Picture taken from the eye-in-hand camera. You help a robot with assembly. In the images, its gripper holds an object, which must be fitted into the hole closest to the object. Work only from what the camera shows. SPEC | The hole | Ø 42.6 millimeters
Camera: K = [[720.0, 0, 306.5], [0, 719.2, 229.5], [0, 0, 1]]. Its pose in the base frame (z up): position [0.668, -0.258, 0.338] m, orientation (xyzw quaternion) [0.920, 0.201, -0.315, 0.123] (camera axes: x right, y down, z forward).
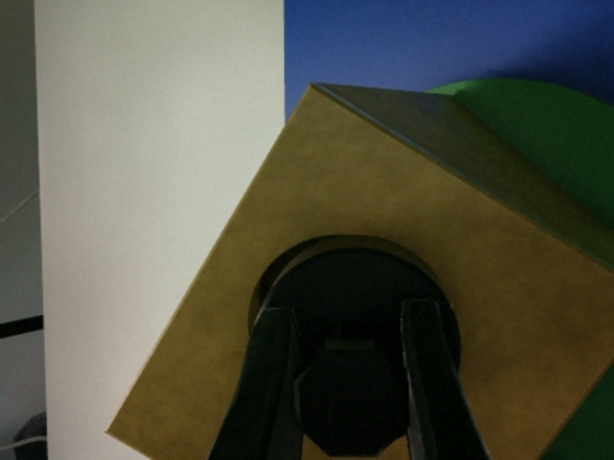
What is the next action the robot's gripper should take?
Shift the object 4.0 mm left and 1.4 mm away from the camera. Then guide it straight in.
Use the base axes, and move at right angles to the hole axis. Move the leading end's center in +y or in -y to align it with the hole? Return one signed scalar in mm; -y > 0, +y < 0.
2.4
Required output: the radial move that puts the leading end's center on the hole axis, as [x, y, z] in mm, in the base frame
[-2.7, -2.4, 2.2]
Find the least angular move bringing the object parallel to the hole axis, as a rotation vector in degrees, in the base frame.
[1, 2, -1]
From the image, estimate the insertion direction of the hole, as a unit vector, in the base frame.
[-0.55, -0.15, -0.82]
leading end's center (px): (357, 326)
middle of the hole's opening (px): (339, 325)
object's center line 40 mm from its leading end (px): (351, 398)
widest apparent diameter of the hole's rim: 186 px
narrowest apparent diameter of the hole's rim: 175 px
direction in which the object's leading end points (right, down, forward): [0.09, -0.17, 0.98]
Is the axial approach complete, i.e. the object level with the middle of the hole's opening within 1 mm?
no
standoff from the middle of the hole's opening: 4.2 mm
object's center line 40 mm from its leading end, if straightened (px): (356, 405)
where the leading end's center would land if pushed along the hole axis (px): (357, 320)
